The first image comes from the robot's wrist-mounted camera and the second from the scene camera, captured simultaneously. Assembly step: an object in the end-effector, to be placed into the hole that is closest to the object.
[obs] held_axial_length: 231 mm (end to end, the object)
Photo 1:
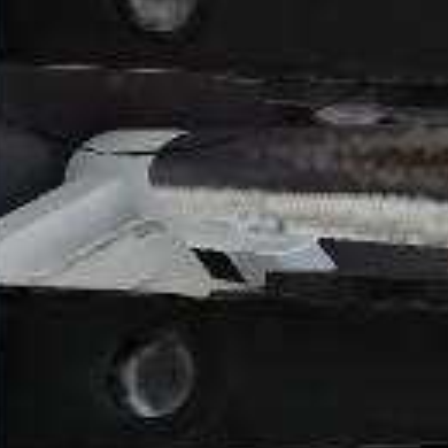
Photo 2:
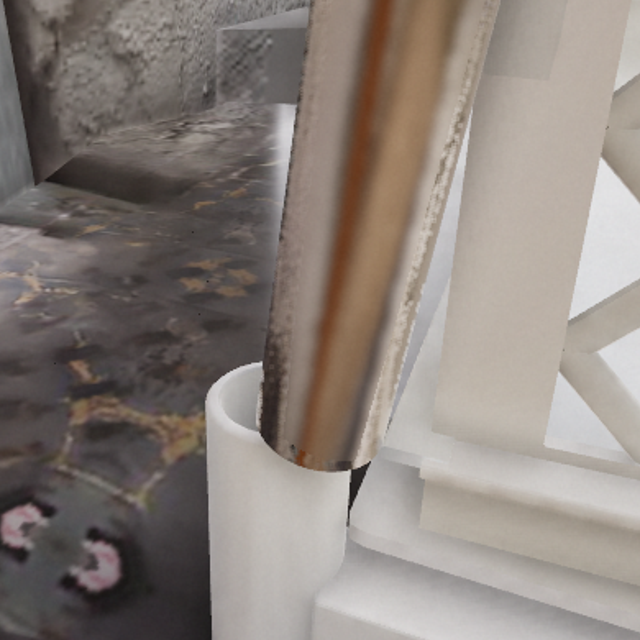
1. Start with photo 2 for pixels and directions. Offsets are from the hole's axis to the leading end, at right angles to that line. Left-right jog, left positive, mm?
5.2 mm
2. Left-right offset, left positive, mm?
-5.2 mm
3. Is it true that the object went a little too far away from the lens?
No
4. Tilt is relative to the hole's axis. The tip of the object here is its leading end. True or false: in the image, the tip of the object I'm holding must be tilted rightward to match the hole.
True
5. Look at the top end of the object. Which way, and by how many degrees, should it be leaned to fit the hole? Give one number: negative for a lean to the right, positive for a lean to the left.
+6°
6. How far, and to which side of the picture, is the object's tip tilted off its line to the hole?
6° to the left
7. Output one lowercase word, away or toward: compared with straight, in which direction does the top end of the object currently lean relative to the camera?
toward
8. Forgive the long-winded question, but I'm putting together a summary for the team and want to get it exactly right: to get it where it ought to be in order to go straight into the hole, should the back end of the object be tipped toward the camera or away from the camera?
Away
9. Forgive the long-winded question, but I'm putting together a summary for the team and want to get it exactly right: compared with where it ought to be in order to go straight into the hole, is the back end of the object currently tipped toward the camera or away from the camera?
Toward
